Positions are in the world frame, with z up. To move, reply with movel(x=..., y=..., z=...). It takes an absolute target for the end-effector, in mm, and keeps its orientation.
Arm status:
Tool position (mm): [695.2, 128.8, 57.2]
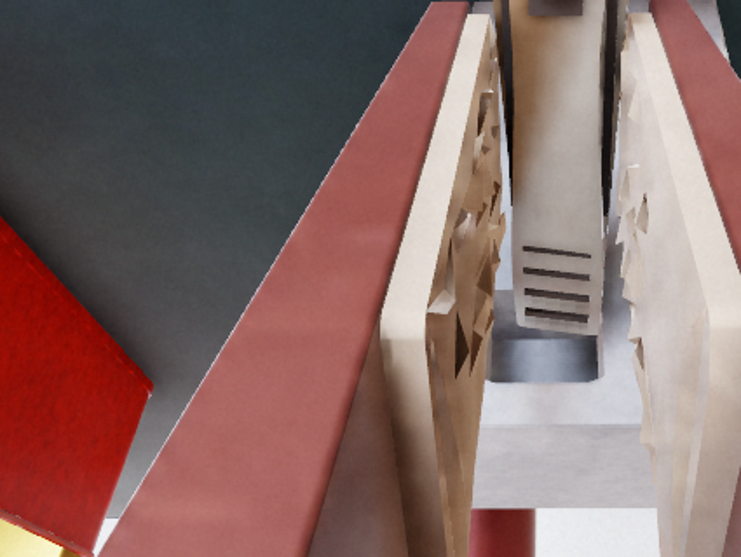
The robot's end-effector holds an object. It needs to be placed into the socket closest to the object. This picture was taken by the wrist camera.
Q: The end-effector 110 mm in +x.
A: movel(x=805.2, y=128.8, z=57.2)
